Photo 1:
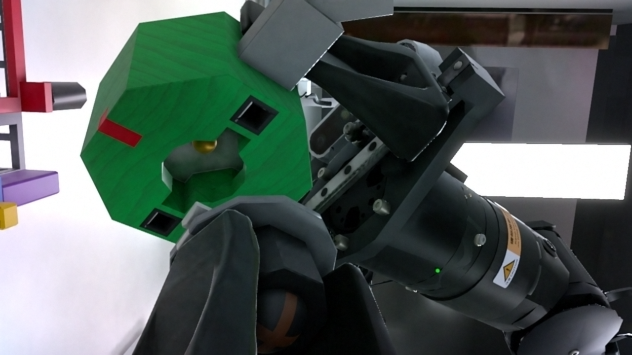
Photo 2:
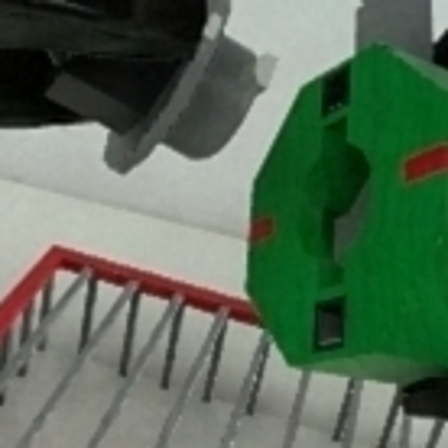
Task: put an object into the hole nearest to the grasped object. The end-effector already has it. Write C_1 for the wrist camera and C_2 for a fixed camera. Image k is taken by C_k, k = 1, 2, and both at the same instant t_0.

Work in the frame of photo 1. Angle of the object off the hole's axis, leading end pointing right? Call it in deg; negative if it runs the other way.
-5.7
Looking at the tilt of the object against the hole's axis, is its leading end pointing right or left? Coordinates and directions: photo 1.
Left
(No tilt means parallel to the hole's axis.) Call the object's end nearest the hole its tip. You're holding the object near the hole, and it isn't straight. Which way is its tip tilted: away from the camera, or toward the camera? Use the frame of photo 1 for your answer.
away
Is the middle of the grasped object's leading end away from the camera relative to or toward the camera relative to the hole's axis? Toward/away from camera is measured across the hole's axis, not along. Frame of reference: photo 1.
Toward
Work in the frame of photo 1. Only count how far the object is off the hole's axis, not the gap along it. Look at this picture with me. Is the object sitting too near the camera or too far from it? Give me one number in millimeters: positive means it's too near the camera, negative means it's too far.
+3 mm
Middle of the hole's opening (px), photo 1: (205, 172)
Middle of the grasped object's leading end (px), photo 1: (245, 235)
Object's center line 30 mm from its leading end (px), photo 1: (267, 313)
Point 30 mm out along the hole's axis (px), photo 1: (205, 246)
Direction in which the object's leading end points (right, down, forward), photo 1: [-0.27, -0.47, 0.84]
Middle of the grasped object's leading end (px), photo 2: (231, 110)
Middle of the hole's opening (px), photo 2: (333, 200)
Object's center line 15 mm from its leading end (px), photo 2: (163, 72)
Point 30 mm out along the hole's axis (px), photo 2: (209, 164)
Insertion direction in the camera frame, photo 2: [0.82, 0.27, 0.51]
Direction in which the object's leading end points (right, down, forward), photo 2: [0.81, 0.47, 0.35]
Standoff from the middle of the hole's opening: 30 mm
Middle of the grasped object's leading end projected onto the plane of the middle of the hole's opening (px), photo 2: (354, 151)
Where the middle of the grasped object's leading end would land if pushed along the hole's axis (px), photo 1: (240, 163)
